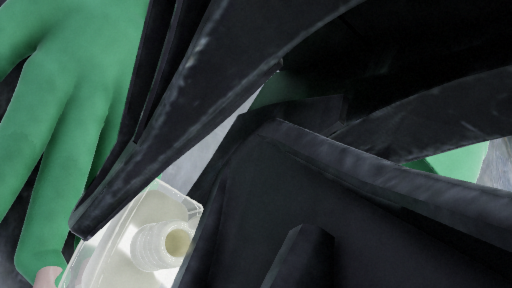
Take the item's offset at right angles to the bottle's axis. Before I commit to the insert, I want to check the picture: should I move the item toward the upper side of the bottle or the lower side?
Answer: Move it toward the lower side in the picture.
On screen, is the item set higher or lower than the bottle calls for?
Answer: higher
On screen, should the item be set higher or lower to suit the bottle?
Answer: lower
